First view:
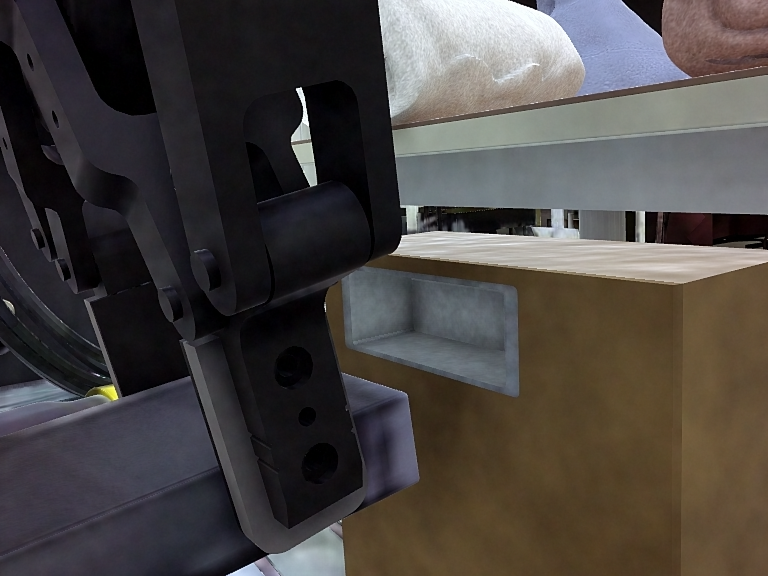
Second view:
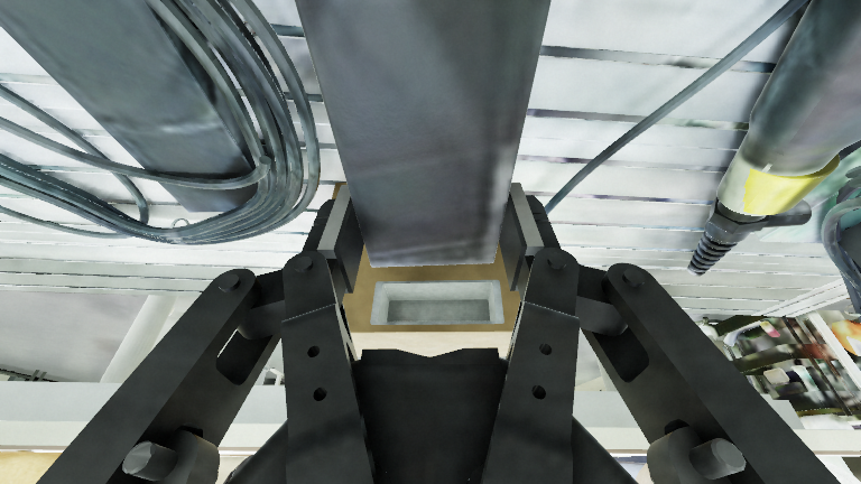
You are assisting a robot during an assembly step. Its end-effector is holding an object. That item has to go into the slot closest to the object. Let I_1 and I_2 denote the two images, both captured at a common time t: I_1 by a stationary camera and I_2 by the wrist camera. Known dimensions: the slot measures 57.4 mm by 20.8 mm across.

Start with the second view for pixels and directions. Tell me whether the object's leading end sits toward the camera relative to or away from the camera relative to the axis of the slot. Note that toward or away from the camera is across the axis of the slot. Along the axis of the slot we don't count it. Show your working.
The second view: leading end at [432, 249], slot at [436, 301]
The first view: leading end at [337, 407], slot at [417, 321]
Let g be the gap along the axis, d the offset away from the second view's camera, and s the offset to the right in the second view
s ≈ -0.1 mm
In the second view it looks 23.6 mm out along the axis: 0.41 g + 0.91 d = 23.6
In the first view it looks 21.4 mm out along the axis: 0.79 g + 0.12 d + 0.6 s = 21.4
Solving: g = 24.9 mm, d = 14.7 mm
Answer: Away
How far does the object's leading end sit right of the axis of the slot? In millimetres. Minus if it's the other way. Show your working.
Leading end at [432, 249], slot at [436, 301]
Gap along the axis ≈ 24.8 mm
Pushed straight in, it lands at [434, 275]
Its miss has a component of 0.1 px left
Scale that way ≈ 1.95 px/mm
Offset = 0.1 / 1.95 = 0.1 mm
Answer: -0.1
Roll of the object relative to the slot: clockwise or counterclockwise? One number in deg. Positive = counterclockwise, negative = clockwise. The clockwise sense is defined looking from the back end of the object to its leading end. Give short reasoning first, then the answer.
Across its leading end, its midline runs from [373, 251] to [491, 247]
Matched to the slot, that would run from [373, 251] to [492, 248]
So it's rolled about 1° counterclockwise
Answer: 1
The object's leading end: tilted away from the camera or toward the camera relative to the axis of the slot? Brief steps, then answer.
If it were straight, the object would be seen about 33° from end-on
It's seen about 39° from end-on
Its back end leans 39 - 33 = 6° away from the camera, so its leading end points toward the camera
Answer: Toward
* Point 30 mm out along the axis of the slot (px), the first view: [309, 346]
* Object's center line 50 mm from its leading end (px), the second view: [424, 156]
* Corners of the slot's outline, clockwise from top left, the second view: [382, 283], [492, 282], [496, 321], [377, 322]
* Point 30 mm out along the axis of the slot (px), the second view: [434, 272]
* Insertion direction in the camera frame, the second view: [0.05, 0.57, 0.82]
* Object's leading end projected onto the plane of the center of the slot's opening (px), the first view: [424, 382]
